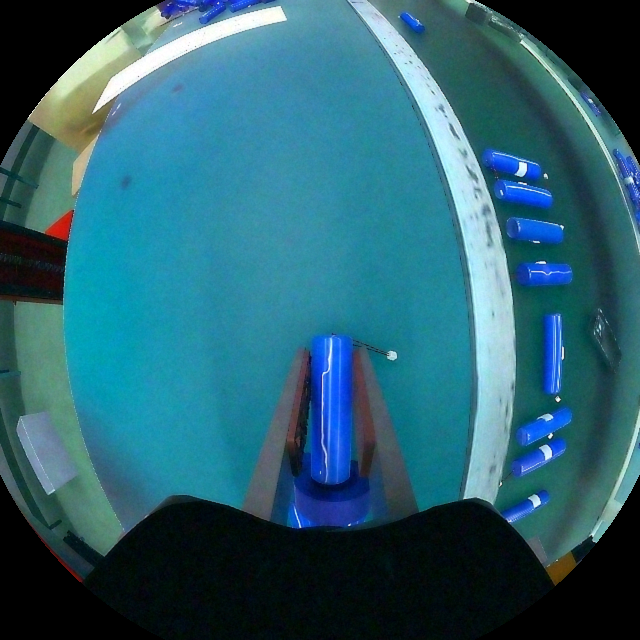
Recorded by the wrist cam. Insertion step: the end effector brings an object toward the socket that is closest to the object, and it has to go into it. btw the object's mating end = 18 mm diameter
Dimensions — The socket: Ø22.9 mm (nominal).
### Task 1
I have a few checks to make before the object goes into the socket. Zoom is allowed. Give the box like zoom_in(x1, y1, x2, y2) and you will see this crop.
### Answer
zoom_in(220, 330, 410, 520)
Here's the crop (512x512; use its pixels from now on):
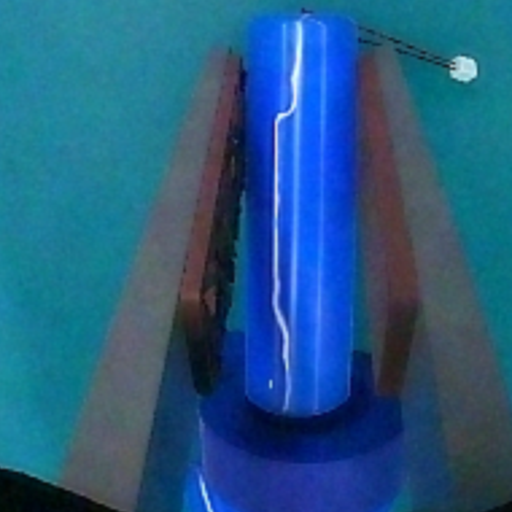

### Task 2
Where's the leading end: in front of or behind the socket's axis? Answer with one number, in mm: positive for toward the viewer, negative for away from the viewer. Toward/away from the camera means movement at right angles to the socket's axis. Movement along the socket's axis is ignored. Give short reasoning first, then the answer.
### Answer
Leading end at (297, 395), socket at (308, 396)
Gap along the axis ≈ 2.6 mm
Pushed straight in, it lands at (297, 406)
Its miss has a component of 10.1 px toward the viewer
Scale that way ≈ 3.1 px/mm
Offset = 10.1 / 3.1 = 3.3 mm
Answer: 3.3

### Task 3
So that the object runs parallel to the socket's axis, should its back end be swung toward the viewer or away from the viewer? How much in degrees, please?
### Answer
8 deg toward
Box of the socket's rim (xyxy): [245, 364, 371, 434]
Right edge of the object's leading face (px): (349, 395)
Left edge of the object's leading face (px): (245, 394)
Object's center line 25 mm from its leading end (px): (300, 266)
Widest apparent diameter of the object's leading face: 104 px
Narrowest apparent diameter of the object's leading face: 45 px
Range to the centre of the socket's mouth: 12.7 cm
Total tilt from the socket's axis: 8 deg
